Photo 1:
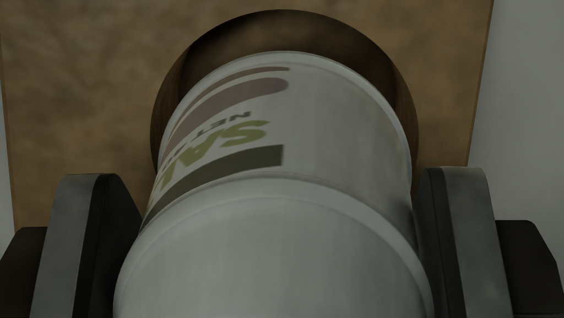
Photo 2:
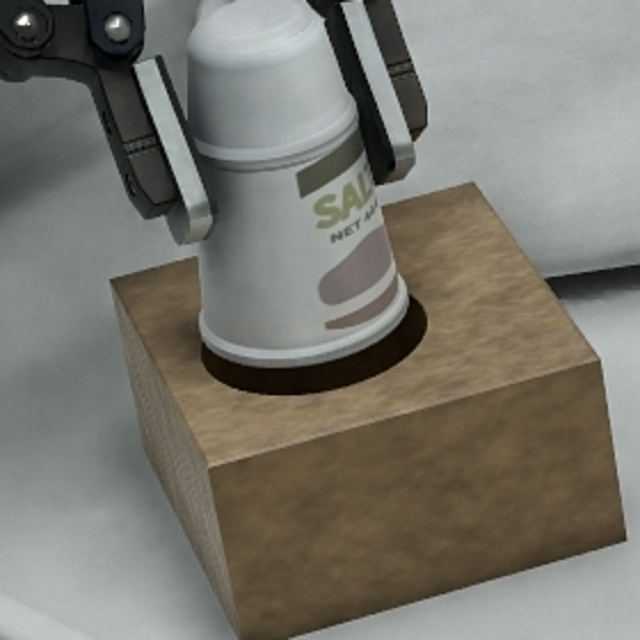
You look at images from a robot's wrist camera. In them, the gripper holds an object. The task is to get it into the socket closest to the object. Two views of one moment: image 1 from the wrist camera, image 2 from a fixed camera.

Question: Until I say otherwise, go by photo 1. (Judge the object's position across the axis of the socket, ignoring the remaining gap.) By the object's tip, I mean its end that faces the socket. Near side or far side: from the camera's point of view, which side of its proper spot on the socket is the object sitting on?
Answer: Far side

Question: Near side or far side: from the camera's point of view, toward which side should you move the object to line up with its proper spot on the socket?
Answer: Near side
